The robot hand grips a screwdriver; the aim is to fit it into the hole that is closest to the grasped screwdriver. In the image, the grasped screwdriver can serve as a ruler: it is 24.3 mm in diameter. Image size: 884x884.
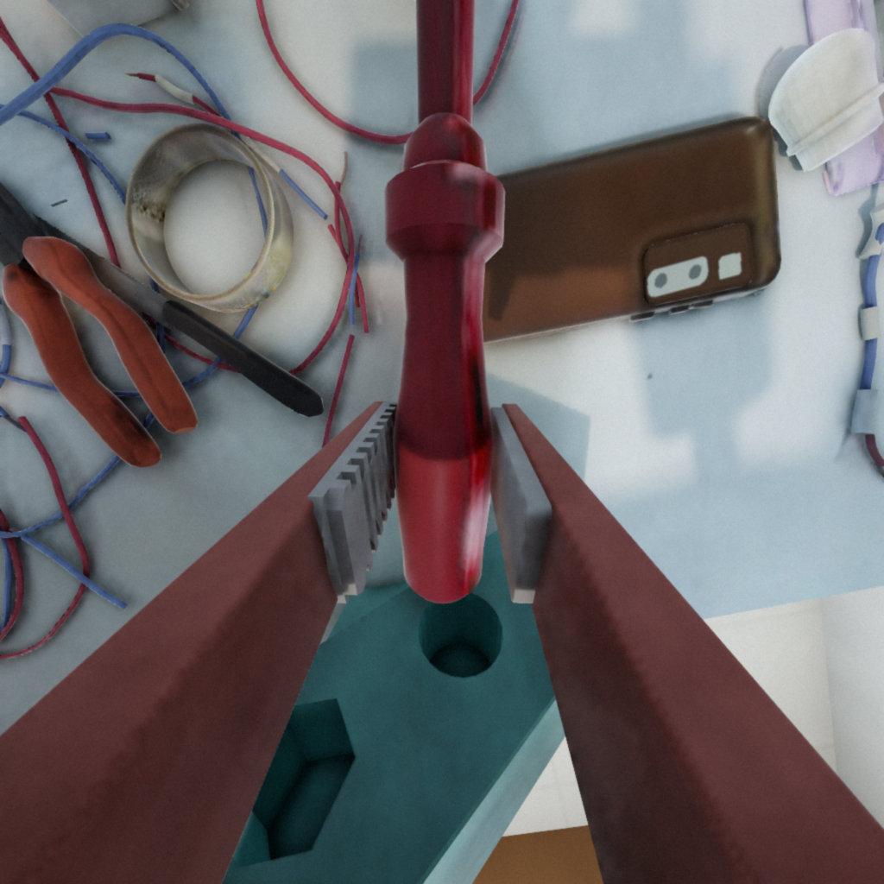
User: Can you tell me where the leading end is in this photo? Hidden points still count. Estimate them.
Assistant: (442, 579)

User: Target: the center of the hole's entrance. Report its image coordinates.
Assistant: (460, 628)

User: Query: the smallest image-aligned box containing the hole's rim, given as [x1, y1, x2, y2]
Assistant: [418, 590, 503, 677]

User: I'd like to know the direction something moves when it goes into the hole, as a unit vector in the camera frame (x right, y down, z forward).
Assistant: [0.02, 0.92, 0.39]

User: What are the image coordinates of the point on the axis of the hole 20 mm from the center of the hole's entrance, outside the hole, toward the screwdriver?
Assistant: (460, 580)

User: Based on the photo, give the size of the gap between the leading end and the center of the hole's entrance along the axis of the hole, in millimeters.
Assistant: 14.1 mm

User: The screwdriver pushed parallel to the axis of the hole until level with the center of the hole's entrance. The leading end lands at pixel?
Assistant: (443, 611)

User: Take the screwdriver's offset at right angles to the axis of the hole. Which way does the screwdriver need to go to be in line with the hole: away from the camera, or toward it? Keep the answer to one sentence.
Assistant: It needs to go toward the camera.

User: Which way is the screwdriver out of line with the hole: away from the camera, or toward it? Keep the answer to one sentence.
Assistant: It is out of line away from the camera.

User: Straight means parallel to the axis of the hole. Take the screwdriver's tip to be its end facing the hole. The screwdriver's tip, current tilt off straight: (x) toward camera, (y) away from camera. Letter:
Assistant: x

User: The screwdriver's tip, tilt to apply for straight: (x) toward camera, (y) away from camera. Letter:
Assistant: y

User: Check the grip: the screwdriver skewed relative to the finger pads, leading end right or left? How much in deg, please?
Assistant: 0 deg

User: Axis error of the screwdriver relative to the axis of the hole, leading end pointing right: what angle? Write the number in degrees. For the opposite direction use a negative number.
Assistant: -2

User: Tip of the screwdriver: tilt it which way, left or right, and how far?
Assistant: 2° to the right

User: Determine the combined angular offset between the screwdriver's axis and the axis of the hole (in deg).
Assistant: 4 deg
